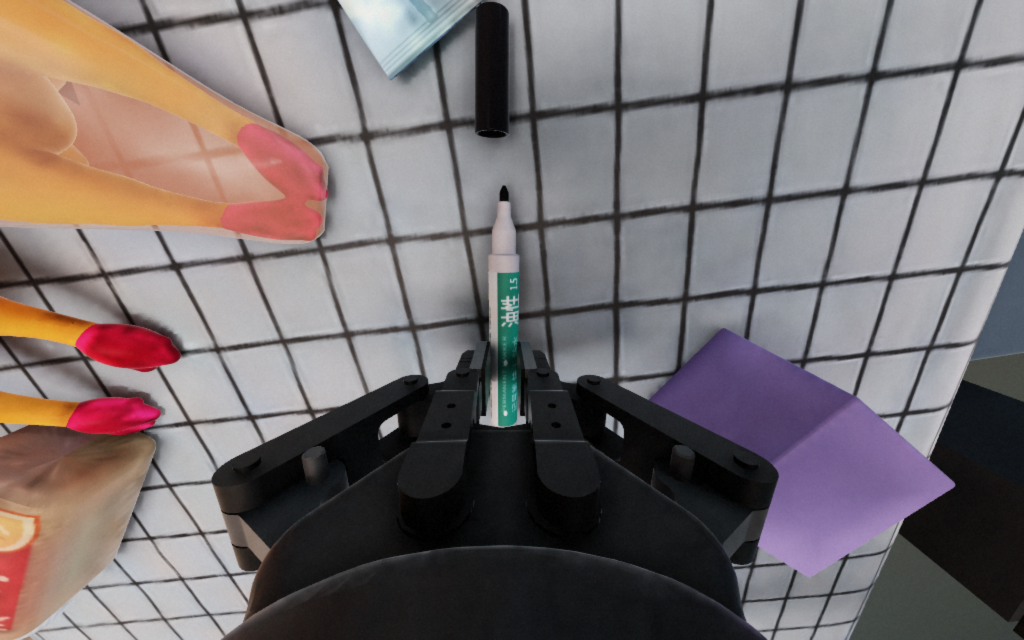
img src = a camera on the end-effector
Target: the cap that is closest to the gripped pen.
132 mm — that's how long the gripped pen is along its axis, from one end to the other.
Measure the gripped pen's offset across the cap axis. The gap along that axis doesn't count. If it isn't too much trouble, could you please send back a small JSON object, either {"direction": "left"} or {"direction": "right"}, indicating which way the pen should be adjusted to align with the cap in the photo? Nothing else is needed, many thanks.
{"direction": "left"}

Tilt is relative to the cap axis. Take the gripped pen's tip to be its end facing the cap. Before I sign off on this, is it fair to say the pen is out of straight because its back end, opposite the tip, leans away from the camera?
No

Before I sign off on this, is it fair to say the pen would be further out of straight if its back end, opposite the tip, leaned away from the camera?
No
